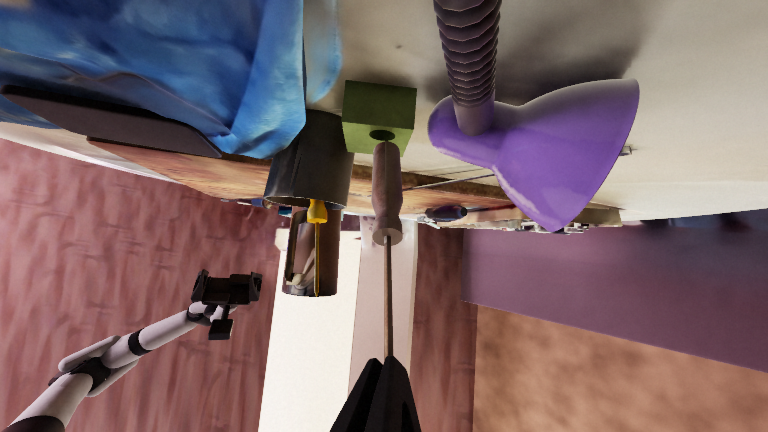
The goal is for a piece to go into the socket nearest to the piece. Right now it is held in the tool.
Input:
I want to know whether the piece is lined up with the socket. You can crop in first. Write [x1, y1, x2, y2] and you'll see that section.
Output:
[320, 90, 450, 220]
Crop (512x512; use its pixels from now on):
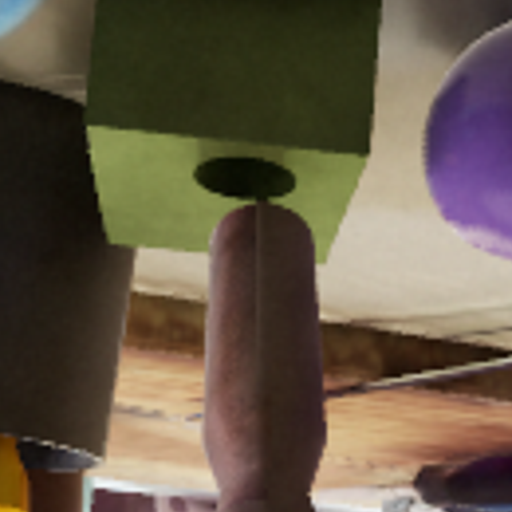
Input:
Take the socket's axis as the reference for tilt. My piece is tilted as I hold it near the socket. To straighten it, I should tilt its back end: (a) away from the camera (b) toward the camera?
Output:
a
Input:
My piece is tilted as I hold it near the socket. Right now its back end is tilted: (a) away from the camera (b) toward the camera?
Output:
b
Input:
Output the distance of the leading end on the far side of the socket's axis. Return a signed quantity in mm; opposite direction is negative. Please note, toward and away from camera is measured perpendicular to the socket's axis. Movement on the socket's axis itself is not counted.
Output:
-2.2
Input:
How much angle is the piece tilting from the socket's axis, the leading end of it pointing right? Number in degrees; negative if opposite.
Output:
-3
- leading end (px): (262,235)
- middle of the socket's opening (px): (245,179)
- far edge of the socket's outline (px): (244,199)
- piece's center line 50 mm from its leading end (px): (264,407)
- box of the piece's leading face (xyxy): [218, 197, 305, 271]
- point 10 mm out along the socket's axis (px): (241,225)
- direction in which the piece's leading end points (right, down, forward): [0.00, -0.75, 0.66]
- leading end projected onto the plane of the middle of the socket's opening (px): (267,176)
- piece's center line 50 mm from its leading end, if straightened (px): (241,478)
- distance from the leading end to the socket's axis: 4.9 mm
